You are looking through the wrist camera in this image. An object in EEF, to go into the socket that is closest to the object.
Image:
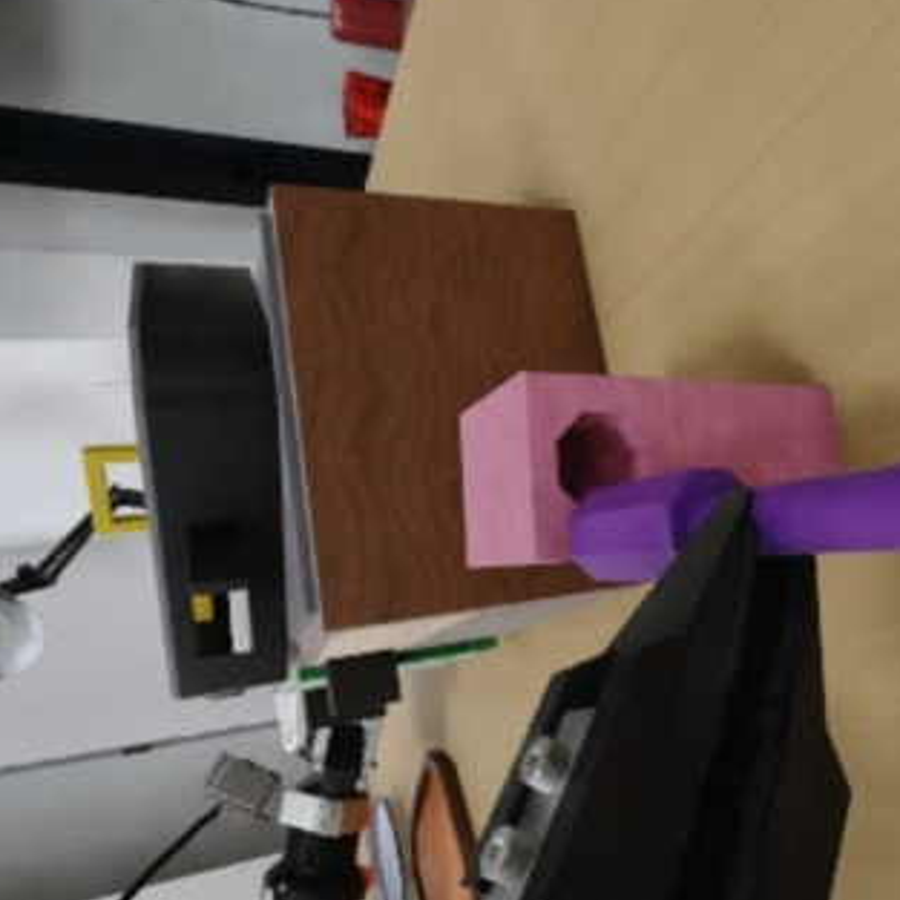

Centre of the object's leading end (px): [608, 534]
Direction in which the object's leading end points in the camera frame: [-0.41, 0.08, 0.91]
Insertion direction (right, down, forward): [-0.43, 0.11, 0.89]
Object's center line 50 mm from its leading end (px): [754, 520]

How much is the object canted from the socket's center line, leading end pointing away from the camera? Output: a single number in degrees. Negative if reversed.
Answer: 1.9

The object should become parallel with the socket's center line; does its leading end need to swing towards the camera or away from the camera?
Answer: Towards

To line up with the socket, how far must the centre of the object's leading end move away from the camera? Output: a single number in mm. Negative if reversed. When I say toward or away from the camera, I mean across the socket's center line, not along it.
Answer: 4

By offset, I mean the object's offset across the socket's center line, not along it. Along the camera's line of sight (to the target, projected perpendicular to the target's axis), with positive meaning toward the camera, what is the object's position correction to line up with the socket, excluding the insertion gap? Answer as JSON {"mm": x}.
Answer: {"mm": -4}
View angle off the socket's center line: 28.0°
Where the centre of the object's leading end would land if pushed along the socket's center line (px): [602, 535]
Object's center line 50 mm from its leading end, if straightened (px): [762, 512]
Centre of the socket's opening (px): [605, 463]
